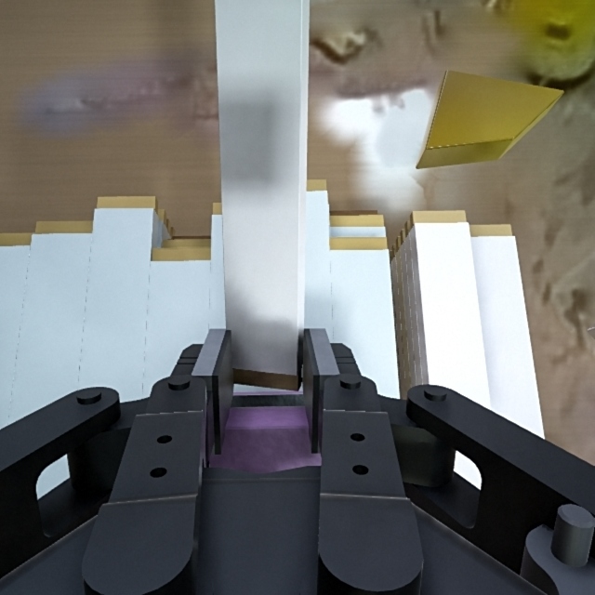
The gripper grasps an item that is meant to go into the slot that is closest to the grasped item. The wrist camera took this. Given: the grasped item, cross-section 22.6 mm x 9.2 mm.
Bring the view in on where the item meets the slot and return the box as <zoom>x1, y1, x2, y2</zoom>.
<zoom>100, 210, 410, 520</zoom>
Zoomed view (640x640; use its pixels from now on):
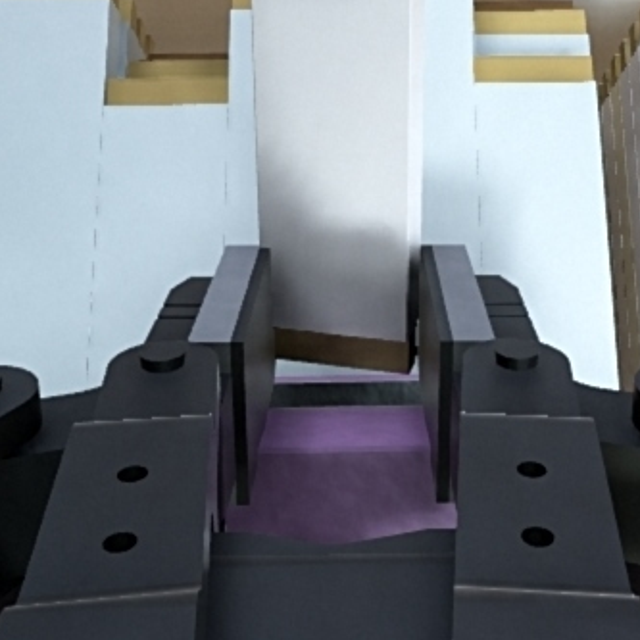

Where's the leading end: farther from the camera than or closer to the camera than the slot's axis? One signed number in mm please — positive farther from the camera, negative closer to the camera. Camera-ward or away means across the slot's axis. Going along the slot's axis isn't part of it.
-0.2

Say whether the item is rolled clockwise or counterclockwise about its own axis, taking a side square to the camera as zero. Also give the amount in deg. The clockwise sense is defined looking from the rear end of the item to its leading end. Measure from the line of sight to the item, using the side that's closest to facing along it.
16 deg clockwise

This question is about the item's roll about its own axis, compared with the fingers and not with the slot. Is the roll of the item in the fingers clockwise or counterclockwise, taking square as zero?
clockwise

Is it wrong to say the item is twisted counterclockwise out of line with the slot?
Yes

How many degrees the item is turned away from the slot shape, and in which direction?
14° clockwise

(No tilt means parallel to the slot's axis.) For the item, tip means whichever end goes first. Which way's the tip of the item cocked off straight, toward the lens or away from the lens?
Away

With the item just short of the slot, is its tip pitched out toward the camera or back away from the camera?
Back away from the camera

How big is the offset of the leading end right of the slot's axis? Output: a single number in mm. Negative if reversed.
-0.2

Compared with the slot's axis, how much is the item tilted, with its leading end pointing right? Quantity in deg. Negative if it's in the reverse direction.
0

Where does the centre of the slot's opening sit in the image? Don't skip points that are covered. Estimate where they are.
[343, 393]

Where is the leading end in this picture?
[342, 360]

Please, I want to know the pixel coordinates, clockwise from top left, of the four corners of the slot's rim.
[263, 383], [426, 380], [429, 404], [254, 408]

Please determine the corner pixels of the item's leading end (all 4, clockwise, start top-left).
[278, 345], [416, 361], [409, 375], [267, 359]

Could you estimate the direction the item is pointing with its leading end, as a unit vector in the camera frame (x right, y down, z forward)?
[-0.01, 0.95, 0.31]

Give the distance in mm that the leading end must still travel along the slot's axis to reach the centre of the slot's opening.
5.4 mm

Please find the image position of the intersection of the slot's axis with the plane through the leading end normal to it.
[343, 359]
